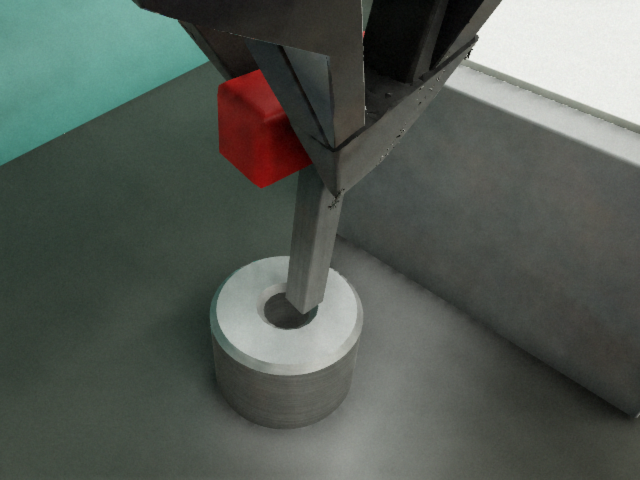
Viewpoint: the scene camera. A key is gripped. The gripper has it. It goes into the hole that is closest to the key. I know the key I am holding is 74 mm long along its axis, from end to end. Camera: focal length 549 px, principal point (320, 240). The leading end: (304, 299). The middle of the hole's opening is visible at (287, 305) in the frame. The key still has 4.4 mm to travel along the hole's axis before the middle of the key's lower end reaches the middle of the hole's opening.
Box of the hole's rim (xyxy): [258, 284, 315, 328]
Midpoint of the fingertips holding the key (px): (325, 141)
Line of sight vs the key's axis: 36°
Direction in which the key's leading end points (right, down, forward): [-0.11, 0.66, 0.74]
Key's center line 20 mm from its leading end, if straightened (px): (307, 247)
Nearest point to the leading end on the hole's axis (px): (287, 294)
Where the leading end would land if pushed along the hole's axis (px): (303, 309)
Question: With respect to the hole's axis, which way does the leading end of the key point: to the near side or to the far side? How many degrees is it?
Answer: 6° to the far side
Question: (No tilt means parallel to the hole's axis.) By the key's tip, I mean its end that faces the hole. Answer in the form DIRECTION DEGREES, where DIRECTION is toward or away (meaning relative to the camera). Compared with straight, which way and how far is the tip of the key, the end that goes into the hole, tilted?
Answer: away 6
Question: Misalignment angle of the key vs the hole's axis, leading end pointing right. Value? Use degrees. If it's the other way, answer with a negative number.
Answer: -3
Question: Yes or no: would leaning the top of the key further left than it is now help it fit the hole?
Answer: yes
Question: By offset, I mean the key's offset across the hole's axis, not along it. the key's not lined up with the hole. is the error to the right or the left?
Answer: to the right
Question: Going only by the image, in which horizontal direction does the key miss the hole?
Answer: Rightward
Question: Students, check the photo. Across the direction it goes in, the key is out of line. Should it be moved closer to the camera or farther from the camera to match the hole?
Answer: Farther
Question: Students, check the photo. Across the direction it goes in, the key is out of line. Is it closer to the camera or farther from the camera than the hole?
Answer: Closer
